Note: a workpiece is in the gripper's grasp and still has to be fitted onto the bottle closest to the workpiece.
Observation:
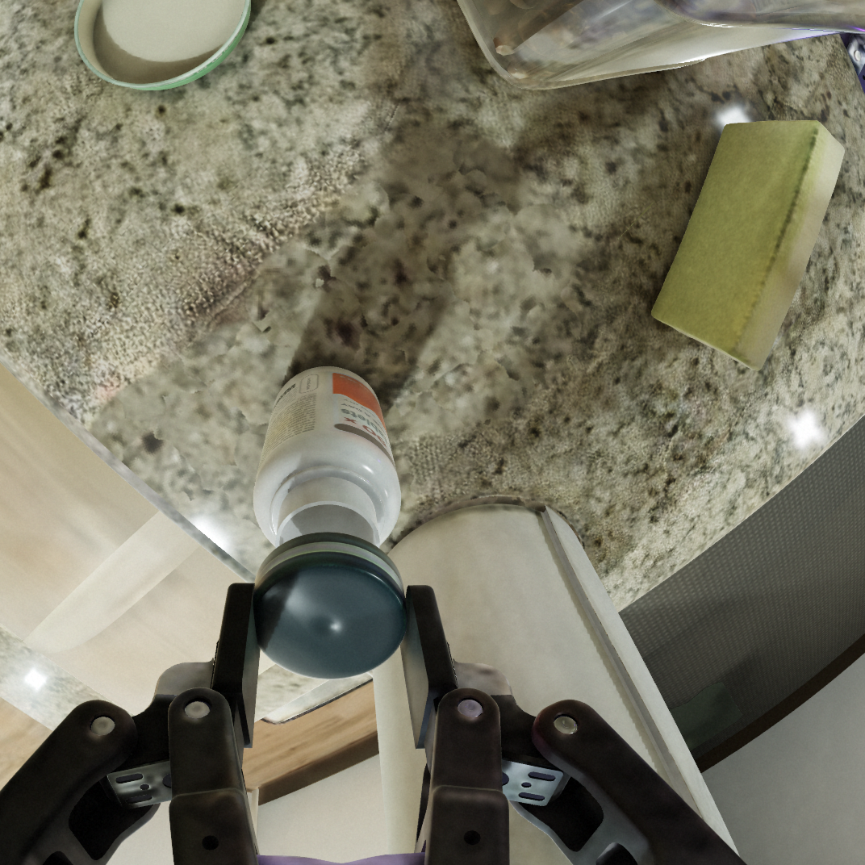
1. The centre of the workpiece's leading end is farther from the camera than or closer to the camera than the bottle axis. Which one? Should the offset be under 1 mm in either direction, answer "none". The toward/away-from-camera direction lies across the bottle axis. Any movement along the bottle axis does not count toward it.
none

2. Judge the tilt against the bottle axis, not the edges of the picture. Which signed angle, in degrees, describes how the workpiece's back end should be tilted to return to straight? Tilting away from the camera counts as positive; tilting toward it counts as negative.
+4°

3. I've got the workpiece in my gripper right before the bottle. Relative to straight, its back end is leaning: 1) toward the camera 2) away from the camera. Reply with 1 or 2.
1
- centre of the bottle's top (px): (327, 545)
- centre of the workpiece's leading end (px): (328, 595)
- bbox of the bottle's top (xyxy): [275, 500, 380, 585]
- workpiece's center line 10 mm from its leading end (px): (328, 619)
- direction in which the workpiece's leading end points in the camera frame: [-0.06, -0.46, 0.88]
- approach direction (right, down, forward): [-0.09, -0.52, 0.85]
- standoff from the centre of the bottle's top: 22.3 mm
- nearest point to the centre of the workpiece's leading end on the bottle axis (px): (328, 594)
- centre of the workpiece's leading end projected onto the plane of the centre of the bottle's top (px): (327, 546)
